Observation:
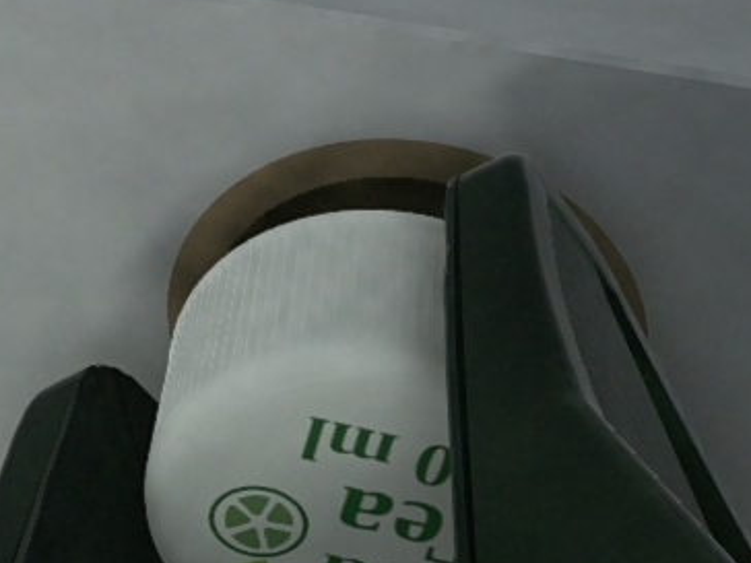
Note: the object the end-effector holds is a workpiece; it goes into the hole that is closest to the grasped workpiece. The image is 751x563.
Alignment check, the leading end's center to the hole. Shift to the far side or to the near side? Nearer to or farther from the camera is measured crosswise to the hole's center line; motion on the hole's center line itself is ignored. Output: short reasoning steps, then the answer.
Leading end at (377, 380), hole at (400, 339)
Gap along the axis ≈ 10.4 mm
Pushed straight in, it lands at (390, 292)
Its miss has a component of 45.7 px to the near side
Scale that way ≈ 9.76 px/mm
Offset = 45.7 / 9.76 = 4.7 mm
Answer: Far side

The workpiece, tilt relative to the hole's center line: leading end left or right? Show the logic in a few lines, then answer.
Leading end at (377, 380)
10 mm back along its center line: (371, 477)
If it were straight, that would be at (362, 477)
The difference has a component of 9.0 px right
At about 14.82 px/mm, that's 9.0 / 14.82 = 0.6 mm
Its rear end leans asin(0.6 / 10) = 3° that way, so its leading end points left
Answer: Left

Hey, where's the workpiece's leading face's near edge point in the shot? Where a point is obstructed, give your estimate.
(401, 210)

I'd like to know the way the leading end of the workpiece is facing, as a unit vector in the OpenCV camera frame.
[0.13, -0.54, 0.83]
